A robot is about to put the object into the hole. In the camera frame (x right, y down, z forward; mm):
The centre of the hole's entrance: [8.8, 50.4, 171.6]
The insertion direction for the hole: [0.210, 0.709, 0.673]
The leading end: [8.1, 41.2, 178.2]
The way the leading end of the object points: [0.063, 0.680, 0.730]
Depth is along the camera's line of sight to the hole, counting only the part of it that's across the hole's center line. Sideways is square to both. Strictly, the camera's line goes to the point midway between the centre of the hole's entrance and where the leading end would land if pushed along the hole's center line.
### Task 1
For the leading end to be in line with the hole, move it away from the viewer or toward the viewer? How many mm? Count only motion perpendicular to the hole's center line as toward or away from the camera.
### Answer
11 mm toward
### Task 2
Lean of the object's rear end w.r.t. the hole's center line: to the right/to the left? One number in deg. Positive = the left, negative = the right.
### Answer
-7
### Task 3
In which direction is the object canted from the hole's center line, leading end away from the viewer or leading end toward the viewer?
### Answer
Away
